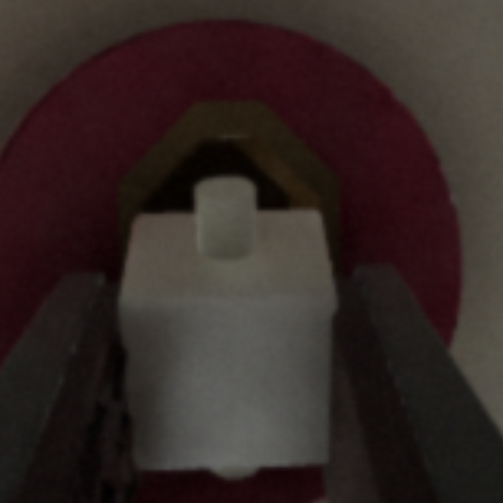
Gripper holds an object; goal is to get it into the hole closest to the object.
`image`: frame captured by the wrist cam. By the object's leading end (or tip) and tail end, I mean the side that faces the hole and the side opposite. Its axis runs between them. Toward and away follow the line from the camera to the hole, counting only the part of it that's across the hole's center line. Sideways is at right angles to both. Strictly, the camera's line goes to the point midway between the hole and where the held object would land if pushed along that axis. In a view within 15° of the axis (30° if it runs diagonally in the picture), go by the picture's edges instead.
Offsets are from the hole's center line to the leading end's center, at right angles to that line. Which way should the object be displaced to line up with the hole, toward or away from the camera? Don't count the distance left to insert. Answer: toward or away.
away
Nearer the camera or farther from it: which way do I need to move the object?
Farther from it.
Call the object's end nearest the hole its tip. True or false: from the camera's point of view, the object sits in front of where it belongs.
True
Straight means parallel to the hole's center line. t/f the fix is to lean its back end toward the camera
false
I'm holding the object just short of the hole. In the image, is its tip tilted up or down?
Up
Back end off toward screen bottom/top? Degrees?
Toward screen bottom, 25°
